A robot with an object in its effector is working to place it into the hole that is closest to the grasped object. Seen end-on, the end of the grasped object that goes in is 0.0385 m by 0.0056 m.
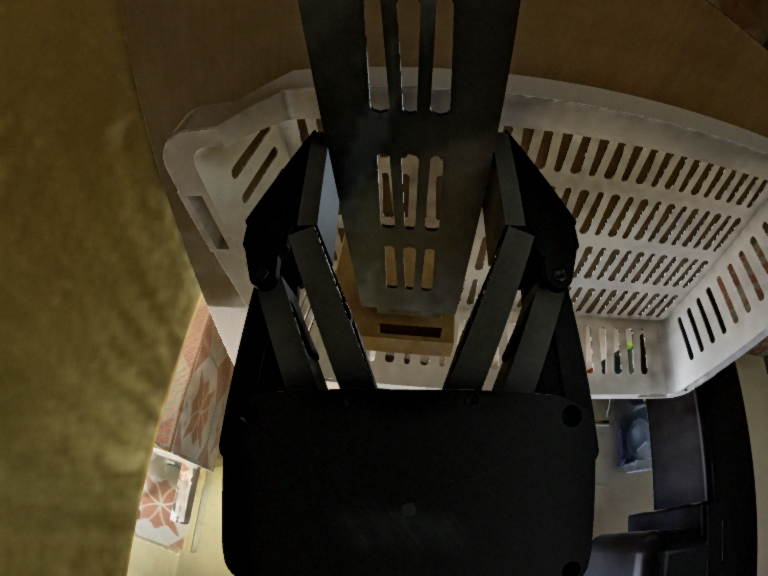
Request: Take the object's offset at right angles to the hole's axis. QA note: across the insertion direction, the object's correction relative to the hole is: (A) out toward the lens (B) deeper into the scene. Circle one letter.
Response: A
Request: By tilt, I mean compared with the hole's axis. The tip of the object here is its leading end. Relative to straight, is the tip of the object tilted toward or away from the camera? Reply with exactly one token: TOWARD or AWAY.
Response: AWAY
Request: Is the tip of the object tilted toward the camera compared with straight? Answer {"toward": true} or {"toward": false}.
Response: {"toward": false}
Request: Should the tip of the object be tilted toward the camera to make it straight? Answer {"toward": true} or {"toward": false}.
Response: {"toward": true}
